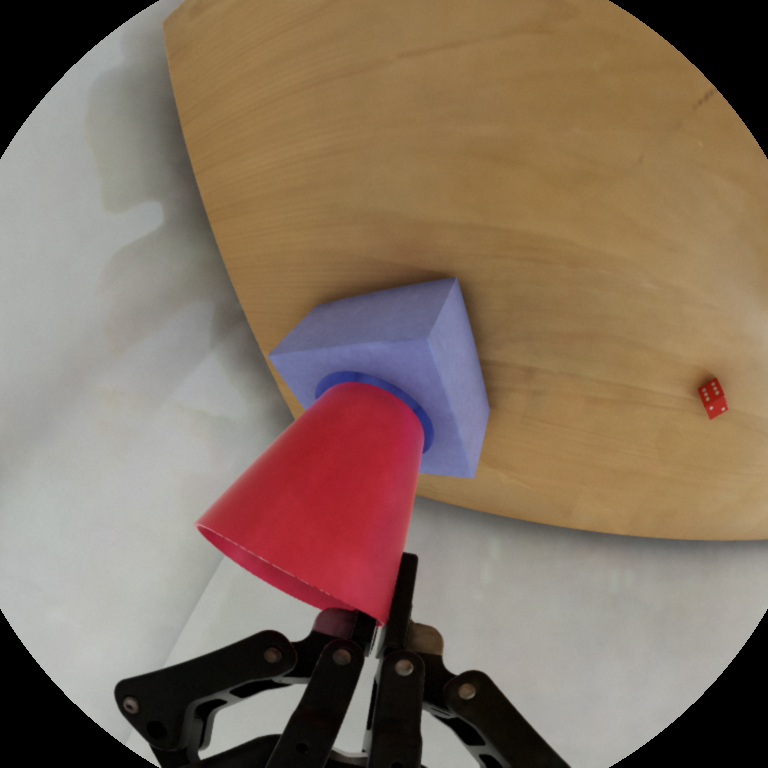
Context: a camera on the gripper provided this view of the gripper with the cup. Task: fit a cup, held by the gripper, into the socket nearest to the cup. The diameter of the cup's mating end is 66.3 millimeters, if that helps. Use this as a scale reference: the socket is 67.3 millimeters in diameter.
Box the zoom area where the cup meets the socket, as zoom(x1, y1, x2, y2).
zoom(150, 300, 470, 620)
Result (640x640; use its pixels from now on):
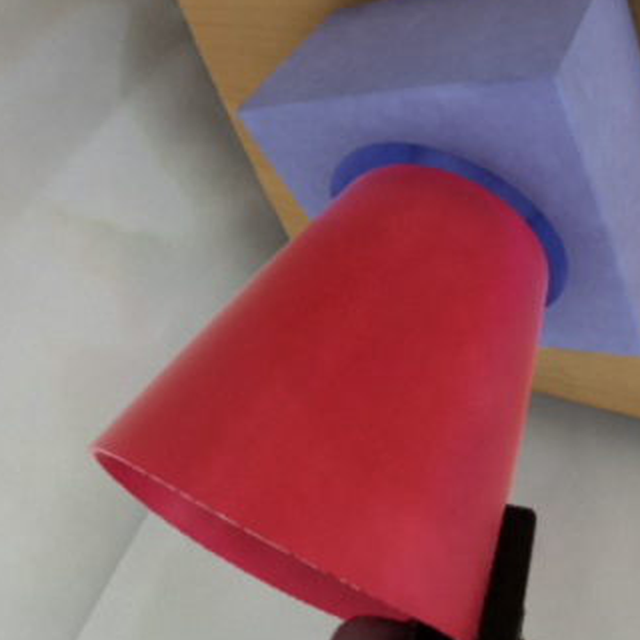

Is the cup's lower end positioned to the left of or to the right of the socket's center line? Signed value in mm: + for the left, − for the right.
-0.7

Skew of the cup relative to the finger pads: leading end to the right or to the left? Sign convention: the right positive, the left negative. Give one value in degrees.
+8

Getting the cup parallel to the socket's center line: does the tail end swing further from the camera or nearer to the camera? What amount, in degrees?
7° further

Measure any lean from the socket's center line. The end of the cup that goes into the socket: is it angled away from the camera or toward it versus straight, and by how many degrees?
Away from the camera, 7°

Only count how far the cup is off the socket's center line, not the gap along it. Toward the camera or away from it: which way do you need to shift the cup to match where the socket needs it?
Away

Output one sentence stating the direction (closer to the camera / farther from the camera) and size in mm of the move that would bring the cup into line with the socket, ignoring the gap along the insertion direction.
Move it 3.5 mm farther from the camera.

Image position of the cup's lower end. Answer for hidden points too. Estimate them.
(438, 254)

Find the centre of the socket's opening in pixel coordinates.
(443, 240)

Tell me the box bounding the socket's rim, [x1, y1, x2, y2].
[330, 142, 568, 316]

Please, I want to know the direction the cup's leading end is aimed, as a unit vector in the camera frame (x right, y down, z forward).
[0.33, -0.60, 0.73]

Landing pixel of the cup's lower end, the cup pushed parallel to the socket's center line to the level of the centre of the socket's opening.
(448, 235)

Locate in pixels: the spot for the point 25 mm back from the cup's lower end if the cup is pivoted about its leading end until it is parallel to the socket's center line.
(395, 336)
